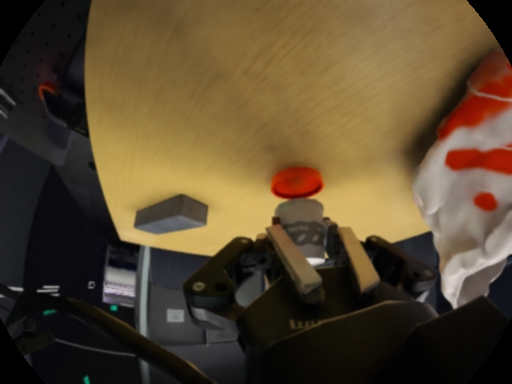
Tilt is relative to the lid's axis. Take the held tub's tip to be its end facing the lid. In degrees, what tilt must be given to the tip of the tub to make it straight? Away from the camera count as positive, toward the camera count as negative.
-7°
